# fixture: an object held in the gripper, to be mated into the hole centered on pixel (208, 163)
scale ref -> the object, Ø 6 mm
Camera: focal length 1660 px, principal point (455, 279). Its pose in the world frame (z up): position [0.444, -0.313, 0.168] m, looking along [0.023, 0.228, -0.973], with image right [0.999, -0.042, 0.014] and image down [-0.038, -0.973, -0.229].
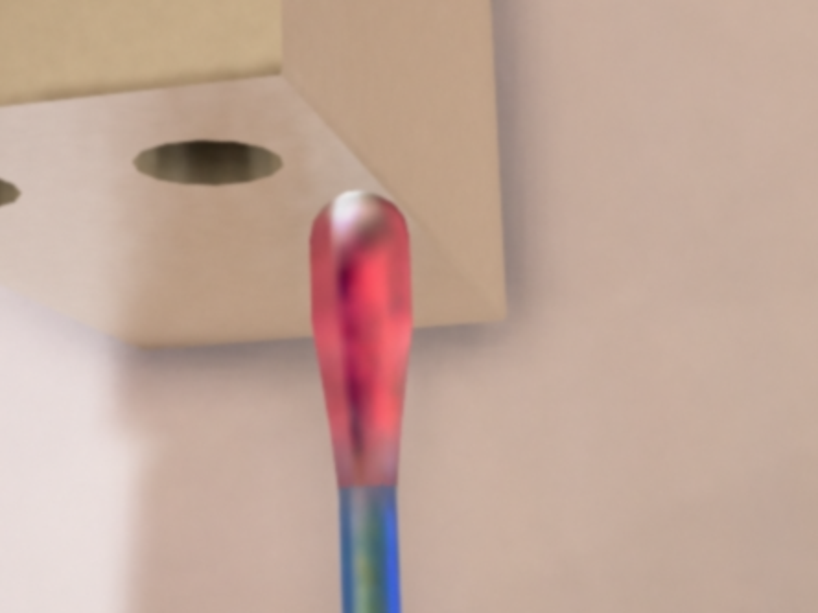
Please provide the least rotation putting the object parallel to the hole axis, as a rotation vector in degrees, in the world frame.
[-1, 0, 0]
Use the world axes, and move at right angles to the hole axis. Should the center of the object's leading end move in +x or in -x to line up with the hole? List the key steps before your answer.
Move right ≈ -9.3 mm, along [1.00, 0.00, -0.08]
Move away from the camera ≈ 9.0 mm, along [-0.08, 0.00, -1.00]
x: -9.3 × 1.0 + 9.0 × -0.08 = -10.0 mm
Answer: -x
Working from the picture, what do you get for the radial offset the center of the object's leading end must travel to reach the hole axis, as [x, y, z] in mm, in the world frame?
[-10.0, 0.0, -8.2]
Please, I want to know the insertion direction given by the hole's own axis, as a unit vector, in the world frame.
[0.00, 1.00, 0.00]
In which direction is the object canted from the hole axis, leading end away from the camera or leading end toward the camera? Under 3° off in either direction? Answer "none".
none
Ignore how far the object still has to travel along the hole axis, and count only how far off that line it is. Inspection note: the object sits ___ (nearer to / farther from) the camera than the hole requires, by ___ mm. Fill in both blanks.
Nearer to, 9.0 mm
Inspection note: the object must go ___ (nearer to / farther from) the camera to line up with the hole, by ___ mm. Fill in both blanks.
Farther from, 9.0 mm
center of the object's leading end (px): (358, 192)
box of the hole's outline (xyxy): [133, 140, 282, 185]
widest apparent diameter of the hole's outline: 149 px
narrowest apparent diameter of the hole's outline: 45 px
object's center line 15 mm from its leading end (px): (366, 442)
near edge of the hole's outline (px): (204, 140)
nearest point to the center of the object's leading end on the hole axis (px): (209, 233)
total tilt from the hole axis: 1°
